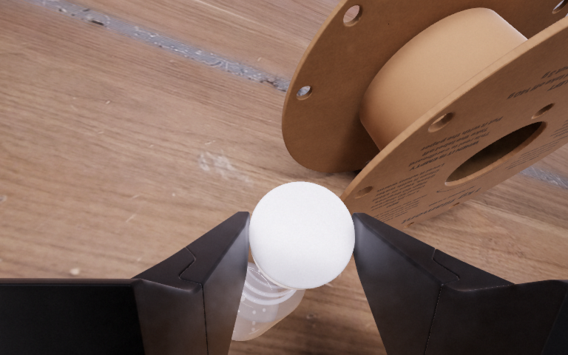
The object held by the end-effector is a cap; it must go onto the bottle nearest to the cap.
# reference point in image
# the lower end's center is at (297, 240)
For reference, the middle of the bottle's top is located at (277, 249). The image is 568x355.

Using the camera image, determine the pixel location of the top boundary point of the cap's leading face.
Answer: (297, 195)
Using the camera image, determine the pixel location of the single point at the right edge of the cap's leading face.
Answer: (343, 244)
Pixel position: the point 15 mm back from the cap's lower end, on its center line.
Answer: (301, 233)
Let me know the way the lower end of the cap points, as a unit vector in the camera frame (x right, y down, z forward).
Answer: [-0.06, 0.34, 0.94]
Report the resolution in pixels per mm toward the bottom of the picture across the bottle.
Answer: 2.3
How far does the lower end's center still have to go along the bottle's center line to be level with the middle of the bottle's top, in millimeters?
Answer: 9 mm
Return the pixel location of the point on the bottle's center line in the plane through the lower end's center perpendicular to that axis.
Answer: (283, 241)
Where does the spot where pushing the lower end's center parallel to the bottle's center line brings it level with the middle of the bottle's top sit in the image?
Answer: (290, 248)
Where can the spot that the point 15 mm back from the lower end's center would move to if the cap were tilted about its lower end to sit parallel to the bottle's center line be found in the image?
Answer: (311, 222)
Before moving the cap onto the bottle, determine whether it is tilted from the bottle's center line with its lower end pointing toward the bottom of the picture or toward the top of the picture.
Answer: Up
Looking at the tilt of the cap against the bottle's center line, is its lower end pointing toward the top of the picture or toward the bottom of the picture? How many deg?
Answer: Up, 16.1°
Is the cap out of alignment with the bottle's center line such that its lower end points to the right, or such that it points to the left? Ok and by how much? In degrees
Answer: Right, 12.9°
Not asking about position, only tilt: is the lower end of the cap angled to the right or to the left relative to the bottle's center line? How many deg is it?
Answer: Right, 12.9°
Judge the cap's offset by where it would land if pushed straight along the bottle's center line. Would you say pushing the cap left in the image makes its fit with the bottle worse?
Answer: No
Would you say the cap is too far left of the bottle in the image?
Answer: No
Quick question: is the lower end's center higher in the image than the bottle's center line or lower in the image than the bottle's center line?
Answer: Higher
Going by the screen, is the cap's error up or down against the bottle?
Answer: The error is up on the screen.
